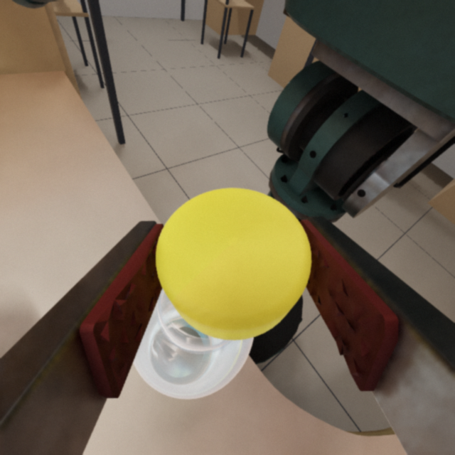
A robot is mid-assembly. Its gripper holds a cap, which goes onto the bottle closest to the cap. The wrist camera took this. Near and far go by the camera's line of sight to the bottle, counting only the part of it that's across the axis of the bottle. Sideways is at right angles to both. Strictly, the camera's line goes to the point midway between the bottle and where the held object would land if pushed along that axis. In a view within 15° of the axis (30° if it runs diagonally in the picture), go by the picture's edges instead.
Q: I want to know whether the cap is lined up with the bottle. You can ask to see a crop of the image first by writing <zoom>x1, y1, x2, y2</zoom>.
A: <zoom>140, 220, 370, 450</zoom>
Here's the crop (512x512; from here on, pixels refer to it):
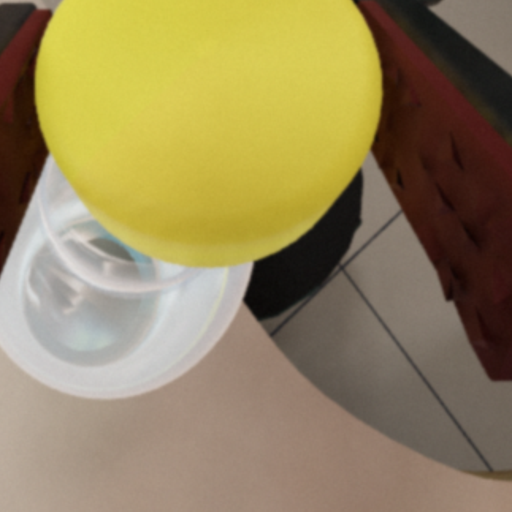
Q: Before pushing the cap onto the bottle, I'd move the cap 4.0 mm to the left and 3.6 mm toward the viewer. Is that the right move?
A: Not yet. Swing the cap's top 11° to the right and 6° away from the viewer, pivoting on its lower end. Then make that move, and slide it straight on.
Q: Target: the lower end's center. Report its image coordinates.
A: (205, 109)
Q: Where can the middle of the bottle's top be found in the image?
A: (152, 156)
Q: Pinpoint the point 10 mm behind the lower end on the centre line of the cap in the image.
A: (207, 78)
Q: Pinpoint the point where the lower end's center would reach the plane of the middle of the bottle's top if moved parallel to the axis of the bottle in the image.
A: (183, 148)
